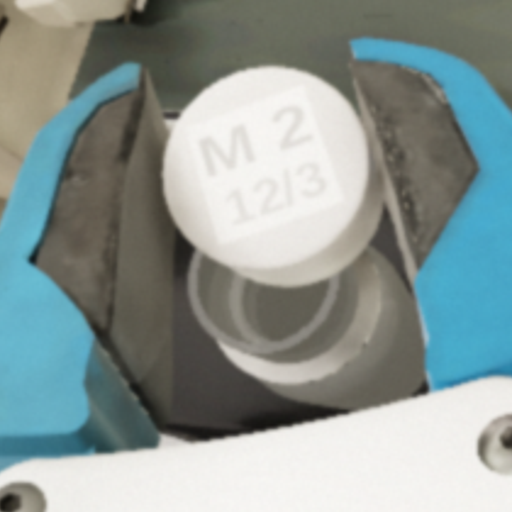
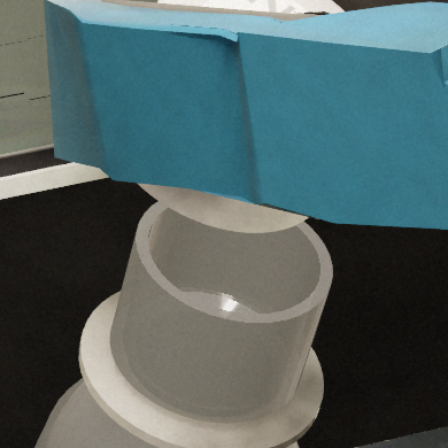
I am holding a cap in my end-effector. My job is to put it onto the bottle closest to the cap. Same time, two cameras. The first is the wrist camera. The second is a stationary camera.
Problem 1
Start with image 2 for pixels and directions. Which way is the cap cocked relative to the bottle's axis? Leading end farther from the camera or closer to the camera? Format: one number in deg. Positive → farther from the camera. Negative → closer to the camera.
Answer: +1
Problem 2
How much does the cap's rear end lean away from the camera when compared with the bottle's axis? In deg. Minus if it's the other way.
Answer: -1
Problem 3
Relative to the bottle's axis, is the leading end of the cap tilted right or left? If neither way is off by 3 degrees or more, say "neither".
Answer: Left
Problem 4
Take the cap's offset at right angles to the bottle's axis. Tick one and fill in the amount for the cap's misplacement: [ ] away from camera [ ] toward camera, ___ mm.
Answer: Away from camera, 17.0 mm
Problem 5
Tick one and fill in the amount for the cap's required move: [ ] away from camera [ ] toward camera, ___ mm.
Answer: Toward camera, 17.0 mm
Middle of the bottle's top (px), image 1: (261, 277)
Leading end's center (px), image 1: (289, 192)
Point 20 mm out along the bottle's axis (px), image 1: (233, 256)
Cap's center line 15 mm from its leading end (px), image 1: (275, 178)
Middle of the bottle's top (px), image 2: (234, 253)
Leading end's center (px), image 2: (217, 148)
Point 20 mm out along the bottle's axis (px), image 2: (260, 165)
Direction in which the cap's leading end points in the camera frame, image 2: [-0.30, 0.71, 0.64]
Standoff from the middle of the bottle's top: 8.1 mm
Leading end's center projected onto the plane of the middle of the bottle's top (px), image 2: (207, 183)
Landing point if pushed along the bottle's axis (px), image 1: (298, 203)
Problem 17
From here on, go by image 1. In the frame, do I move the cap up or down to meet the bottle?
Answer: down
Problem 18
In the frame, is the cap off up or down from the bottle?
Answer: up
